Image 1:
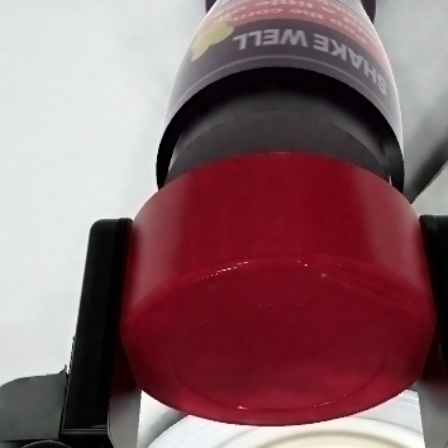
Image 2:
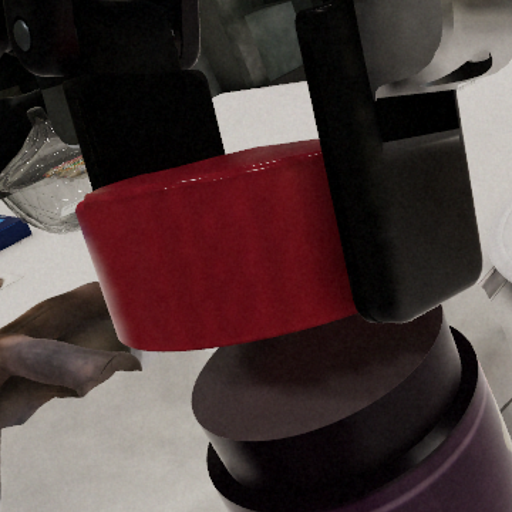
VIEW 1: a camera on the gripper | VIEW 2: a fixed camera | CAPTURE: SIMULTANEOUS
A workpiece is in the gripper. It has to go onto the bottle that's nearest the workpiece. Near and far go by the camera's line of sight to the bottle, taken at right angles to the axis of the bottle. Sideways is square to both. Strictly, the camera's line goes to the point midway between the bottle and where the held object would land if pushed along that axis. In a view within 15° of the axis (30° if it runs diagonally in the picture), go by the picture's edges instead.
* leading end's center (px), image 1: x=275, y=254
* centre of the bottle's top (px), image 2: x=318, y=345

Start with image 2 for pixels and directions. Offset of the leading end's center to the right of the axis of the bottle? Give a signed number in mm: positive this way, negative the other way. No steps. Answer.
0.2
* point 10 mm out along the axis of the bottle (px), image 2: x=294, y=294
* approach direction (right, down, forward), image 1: [0.03, -0.61, 0.79]
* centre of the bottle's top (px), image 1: x=277, y=216
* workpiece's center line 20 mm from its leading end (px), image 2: x=258, y=159
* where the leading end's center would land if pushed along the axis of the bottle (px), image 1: x=277, y=217

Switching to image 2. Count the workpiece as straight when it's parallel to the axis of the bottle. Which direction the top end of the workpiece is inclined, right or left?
It is inclined to the right.

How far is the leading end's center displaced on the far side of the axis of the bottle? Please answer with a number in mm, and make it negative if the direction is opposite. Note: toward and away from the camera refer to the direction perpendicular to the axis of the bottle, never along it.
0.2
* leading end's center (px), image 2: x=292, y=288
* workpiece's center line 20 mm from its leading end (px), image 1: x=279, y=357
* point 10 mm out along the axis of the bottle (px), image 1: x=275, y=249
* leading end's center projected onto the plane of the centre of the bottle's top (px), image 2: x=319, y=344

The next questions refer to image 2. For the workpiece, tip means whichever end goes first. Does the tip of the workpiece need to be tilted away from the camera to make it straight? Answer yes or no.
yes

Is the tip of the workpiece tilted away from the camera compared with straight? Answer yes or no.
no
